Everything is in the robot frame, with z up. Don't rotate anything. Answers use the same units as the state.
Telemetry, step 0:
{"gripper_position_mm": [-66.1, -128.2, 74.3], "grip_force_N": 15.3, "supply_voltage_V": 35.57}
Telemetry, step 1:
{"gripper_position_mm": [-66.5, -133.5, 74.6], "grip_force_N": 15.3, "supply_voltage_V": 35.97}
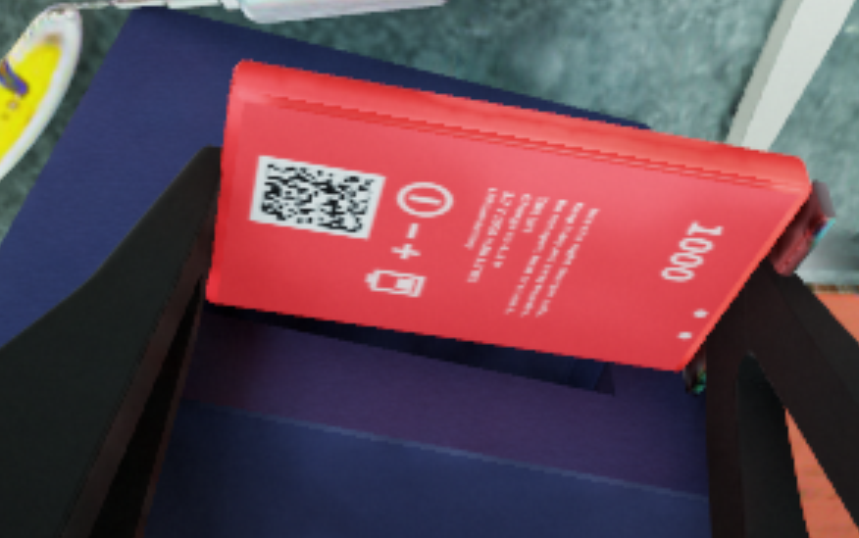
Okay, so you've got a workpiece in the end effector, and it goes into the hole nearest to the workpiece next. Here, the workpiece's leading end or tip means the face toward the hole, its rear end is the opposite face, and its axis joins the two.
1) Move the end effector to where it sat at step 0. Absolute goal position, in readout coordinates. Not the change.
[-66.1, -128.2, 74.3]
